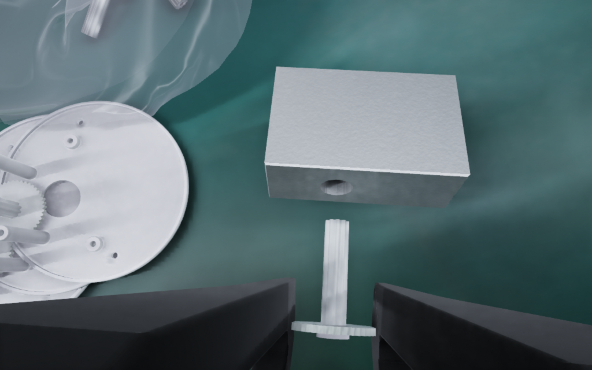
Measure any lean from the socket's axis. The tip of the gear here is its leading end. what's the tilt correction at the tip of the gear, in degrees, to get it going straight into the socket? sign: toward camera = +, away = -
-12°
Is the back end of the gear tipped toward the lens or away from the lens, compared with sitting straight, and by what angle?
Away from the lens, 12°
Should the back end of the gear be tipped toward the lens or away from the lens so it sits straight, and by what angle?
Toward the lens, 12°
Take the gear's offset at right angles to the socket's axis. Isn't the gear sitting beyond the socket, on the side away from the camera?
Yes
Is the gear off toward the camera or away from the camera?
away from the camera
